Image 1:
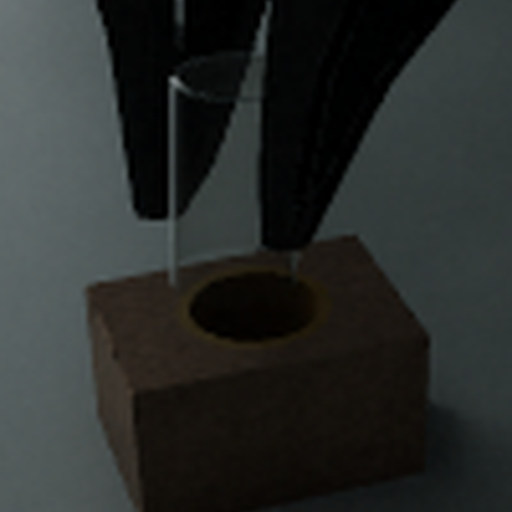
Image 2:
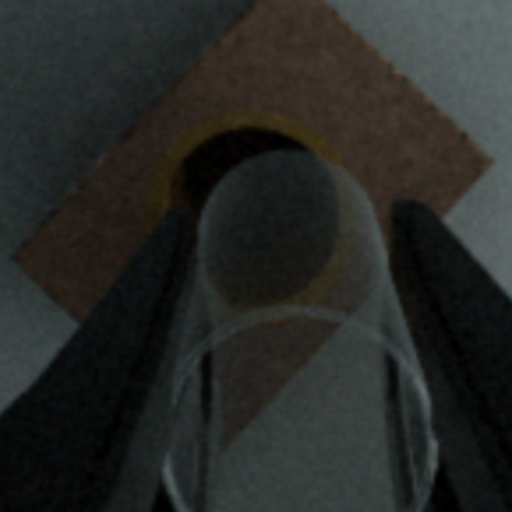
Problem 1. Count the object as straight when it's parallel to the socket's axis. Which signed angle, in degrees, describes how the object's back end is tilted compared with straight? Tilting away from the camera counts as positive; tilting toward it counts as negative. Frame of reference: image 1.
+3°
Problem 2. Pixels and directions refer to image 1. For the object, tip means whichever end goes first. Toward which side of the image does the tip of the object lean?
Left
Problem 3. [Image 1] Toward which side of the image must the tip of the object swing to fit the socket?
Right
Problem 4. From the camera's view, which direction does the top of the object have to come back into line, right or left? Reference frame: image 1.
Left
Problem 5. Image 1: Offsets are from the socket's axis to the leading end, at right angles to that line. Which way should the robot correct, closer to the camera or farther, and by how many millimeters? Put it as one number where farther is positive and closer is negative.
-3.8 mm
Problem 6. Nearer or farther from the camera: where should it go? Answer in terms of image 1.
nearer
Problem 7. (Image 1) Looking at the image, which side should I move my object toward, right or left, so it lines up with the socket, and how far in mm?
Right, 3.6 mm
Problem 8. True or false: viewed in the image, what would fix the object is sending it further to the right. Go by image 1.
True
